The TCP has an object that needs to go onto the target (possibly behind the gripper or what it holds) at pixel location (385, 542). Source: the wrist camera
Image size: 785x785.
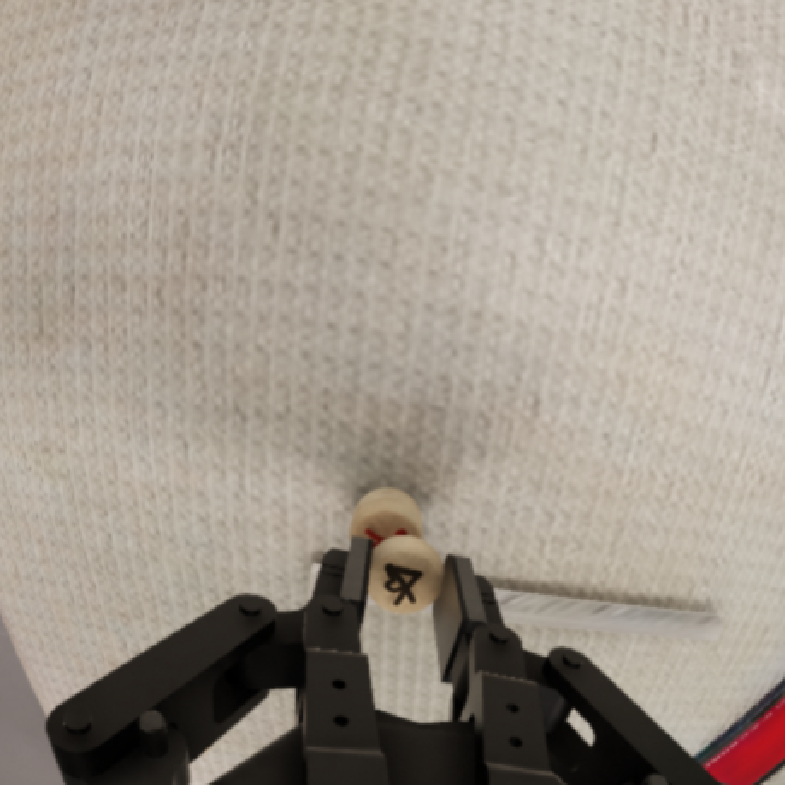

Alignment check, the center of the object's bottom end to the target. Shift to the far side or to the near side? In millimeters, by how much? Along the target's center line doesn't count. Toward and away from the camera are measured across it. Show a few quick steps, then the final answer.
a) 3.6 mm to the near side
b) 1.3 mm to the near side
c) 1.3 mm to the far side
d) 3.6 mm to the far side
Leading end at (403, 565), target at (385, 542)
Gap along the axis ≈ 8.5 mm
Pushed straight on, it lands at (403, 552)
Its miss has a component of 9.3 px to the far side
Scale that way ≈ 2.56 px/mm
Offset = 9.3 / 2.56 = 3.6 mm
So: a

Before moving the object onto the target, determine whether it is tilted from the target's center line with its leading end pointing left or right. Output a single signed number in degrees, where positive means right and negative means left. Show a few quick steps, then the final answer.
Leading end at (403, 565)
10 mm back along its center line: (403, 582)
If it were straight, that would be at (403, 583)
The difference has a component of 0.0 px right
At about 3.25 px/mm, that's 0.0 / 3.25 = 0.0 mm
Its rear end leans asin(0.0 / 10) = 0° that way
So: 0

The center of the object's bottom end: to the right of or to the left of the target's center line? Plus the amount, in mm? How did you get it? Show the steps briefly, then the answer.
Leading end at (403, 565), target at (385, 542)
Gap along the axis ≈ 8.5 mm
Pushed straight on, it lands at (403, 552)
Its miss has a component of 17.9 px right
Scale that way ≈ 2.98 px/mm
Offset = 17.9 / 2.98 = 6.0 mm
So: 6.0 mm right

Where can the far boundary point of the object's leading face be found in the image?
(402, 596)

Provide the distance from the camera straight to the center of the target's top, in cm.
17.9 cm

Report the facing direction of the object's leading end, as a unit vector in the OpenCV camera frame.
[-0.06, -0.45, 0.89]

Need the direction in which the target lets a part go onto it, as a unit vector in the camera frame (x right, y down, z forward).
[-0.05, -0.47, 0.88]
